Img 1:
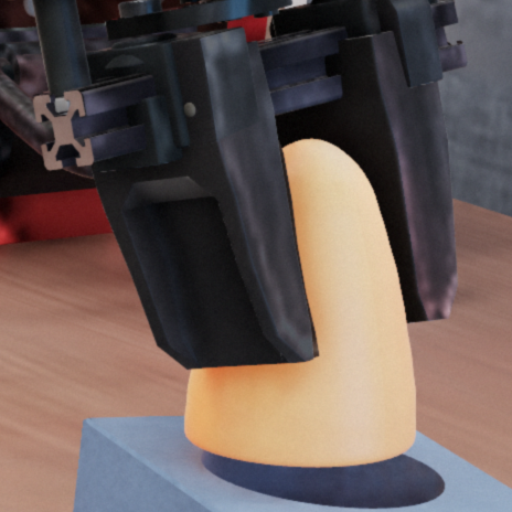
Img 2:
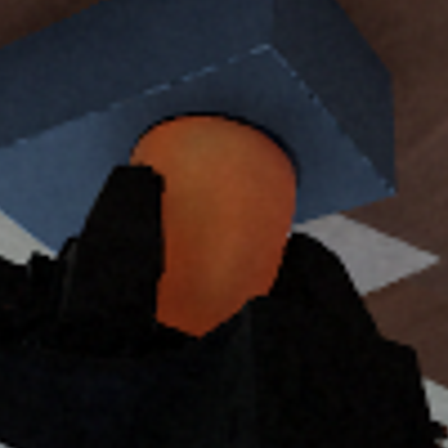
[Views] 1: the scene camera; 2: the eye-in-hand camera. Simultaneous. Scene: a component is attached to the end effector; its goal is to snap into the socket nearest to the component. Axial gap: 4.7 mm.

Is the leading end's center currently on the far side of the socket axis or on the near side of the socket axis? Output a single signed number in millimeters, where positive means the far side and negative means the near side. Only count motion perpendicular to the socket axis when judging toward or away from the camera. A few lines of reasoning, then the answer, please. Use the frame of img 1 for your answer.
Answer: Img 1: leading end at (299, 438), socket at (323, 470)
Img 2: leading end at (212, 173), socket at (215, 168)
Let g be the gap along the axis, d the offset away from img 1's camera, and s the offset to the right in img 1
s ≈ -4.3 mm
In img 1 it looks 4.5 mm out along the axis: 0.96 g + 0.28 d = 4.5
In img 2 it looks -0.6 mm across the axis (right is positive): 0.99 d + 0.13 s = -0.6
Solving: g = 4.7 mm, d = 0.0 mm
Final answer: 0.0
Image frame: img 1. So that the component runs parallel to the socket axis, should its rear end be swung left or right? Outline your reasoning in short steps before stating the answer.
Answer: Leading end at (299, 438)
30 mm back along its center line: (306, 252)
If it were straight, that would be at (322, 253)
The difference has a component of 16.5 px left
At about 6.47 px/mm, that's 16.5 / 6.47 = 2.6 mm
Its rear end leans asin(2.6 / 30) = 5° that way, so its leading end points right
Final answer: Right
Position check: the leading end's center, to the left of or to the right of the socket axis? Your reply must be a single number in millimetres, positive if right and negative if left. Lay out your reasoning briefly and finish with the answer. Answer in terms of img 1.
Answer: Leading end at (299, 438), socket at (323, 470)
Gap along the axis ≈ 4.7 mm
Pushed straight in, it lands at (296, 466)
Its miss has a component of 27.2 px left
Scale that way ≈ 6.37 px/mm
Offset = 27.2 / 6.37 = 4.3 mm
Final answer: -4.3
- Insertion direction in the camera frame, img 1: [-0.13, 0.95, 0.29]
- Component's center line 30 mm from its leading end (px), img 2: (197, 287)
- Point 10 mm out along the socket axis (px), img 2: (211, 205)
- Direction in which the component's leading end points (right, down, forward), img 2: [0.08, -0.62, 0.78]
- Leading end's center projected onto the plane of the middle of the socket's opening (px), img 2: (213, 156)
